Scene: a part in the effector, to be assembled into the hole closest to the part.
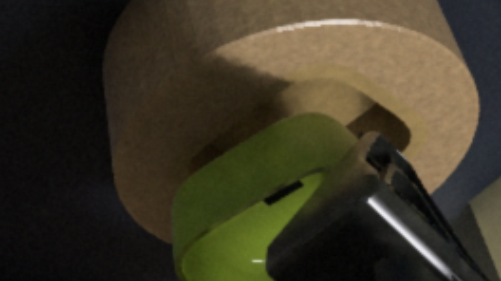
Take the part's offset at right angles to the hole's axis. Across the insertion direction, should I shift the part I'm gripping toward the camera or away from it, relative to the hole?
I should shift it away from the camera.

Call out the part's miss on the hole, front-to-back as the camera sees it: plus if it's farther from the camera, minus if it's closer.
-8.0 mm

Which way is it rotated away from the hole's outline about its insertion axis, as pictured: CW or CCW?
CW

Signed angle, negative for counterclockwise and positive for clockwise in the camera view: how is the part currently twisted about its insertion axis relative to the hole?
10°

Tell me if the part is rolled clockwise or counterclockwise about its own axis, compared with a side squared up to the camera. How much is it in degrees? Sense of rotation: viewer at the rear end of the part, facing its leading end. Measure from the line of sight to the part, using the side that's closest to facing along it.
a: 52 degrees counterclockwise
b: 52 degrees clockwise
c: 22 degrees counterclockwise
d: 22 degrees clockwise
c

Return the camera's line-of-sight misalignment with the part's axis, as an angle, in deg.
46 degrees

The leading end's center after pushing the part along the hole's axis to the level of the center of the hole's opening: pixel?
x=270, y=142

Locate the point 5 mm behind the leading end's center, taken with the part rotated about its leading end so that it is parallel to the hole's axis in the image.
x=286, y=205

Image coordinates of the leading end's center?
x=281, y=187

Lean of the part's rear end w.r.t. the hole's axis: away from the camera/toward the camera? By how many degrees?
Toward, 10 degrees

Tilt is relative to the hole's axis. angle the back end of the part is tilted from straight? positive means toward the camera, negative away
+10°

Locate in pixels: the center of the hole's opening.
x=300, y=156

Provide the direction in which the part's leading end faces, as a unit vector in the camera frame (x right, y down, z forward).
[-0.16, -0.60, 0.79]

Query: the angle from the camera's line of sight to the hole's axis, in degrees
54 degrees

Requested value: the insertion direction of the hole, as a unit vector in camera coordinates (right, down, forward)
[-0.18, -0.72, 0.67]
